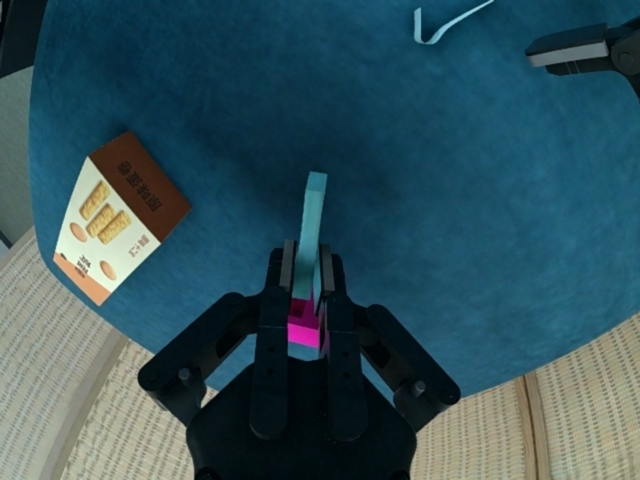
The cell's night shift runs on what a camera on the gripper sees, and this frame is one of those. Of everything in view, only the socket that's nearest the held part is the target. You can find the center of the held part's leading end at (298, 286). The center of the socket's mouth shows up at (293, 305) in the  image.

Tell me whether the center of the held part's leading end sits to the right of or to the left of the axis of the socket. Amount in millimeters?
Right, 3 mm
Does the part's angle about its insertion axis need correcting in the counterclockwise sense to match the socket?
No.
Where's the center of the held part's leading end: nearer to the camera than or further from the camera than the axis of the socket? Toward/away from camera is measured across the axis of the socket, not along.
Nearer
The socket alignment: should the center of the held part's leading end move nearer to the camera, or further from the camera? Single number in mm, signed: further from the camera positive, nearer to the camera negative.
9
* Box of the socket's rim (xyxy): [278, 292, 307, 318]
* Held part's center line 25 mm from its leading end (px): (302, 258)
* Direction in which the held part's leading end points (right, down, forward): [-0.14, 0.76, 0.63]
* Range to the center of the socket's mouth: 21.9 cm
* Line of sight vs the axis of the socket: 36.8°
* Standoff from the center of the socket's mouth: 32 mm
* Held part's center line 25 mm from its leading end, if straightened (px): (302, 259)
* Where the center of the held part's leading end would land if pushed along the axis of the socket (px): (295, 315)
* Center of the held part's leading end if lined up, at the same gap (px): (296, 275)
